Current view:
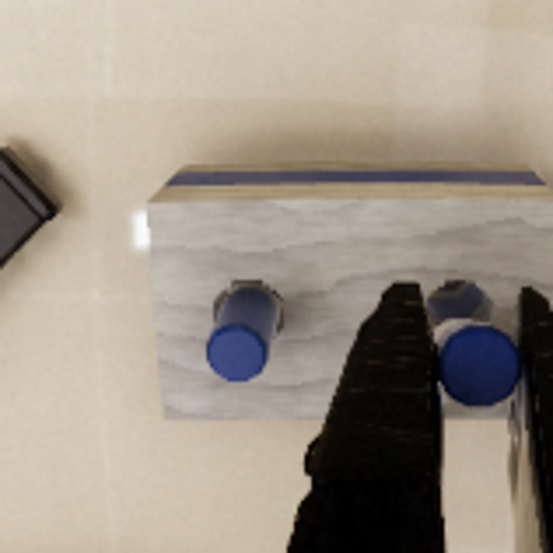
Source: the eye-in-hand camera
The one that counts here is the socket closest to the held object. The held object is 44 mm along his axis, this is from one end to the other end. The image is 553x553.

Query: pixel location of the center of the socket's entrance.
[458, 313]

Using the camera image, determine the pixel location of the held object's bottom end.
[457, 348]

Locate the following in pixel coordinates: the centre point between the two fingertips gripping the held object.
[470, 341]

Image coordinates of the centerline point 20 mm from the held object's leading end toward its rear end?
[465, 355]

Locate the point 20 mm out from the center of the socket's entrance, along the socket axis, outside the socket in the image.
[473, 362]

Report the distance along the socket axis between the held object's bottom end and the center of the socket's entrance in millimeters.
6.7 mm

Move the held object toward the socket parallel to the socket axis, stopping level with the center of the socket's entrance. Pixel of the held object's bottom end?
[453, 332]

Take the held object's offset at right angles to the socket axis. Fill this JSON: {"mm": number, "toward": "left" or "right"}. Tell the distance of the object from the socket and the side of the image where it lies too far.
{"mm": 1.6, "toward": "left"}

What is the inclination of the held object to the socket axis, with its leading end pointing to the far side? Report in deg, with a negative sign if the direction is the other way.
19

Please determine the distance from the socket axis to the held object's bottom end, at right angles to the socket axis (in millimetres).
3.2
